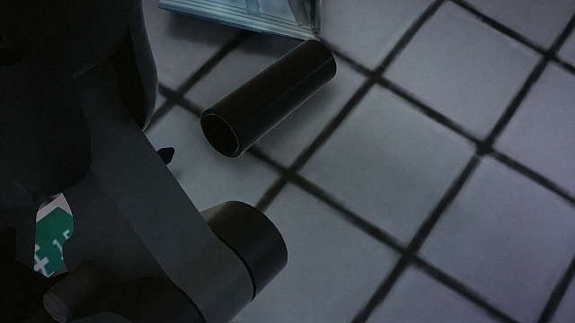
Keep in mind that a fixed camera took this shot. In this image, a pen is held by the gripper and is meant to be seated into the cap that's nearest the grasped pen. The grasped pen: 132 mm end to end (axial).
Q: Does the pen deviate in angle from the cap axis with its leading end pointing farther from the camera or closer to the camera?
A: farther
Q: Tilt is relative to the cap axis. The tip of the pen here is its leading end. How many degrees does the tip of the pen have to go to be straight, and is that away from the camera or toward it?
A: 8.2°, toward the camera
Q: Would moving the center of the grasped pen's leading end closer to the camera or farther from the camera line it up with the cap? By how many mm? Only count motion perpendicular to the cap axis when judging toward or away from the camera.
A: 2 mm closer
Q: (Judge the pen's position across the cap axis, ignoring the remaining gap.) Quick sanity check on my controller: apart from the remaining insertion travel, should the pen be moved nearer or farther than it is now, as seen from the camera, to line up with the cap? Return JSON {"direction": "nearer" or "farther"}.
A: {"direction": "nearer"}
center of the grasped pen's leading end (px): (172, 149)
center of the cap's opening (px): (220, 134)
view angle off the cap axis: 58.9°
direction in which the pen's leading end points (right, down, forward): [0.56, -0.50, 0.66]
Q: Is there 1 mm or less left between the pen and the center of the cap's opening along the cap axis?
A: no
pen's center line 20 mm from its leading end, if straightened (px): (115, 192)
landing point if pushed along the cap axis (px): (207, 123)
